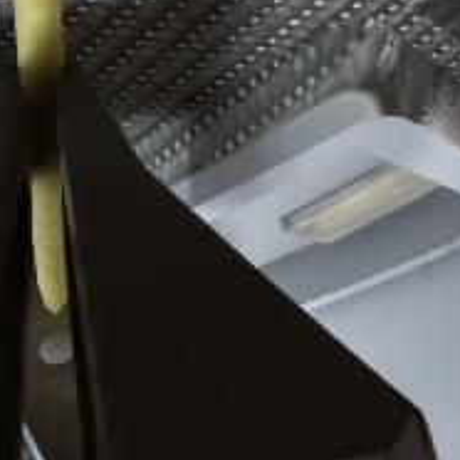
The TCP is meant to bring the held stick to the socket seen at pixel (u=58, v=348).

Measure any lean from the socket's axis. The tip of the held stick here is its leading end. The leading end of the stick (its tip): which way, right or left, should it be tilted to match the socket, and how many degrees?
Left, 2°
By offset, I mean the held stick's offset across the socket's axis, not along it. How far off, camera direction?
7.5 mm too far from the camera.
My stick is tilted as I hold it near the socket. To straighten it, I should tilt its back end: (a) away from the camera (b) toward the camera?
b
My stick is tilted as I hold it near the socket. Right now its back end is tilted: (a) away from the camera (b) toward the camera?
a
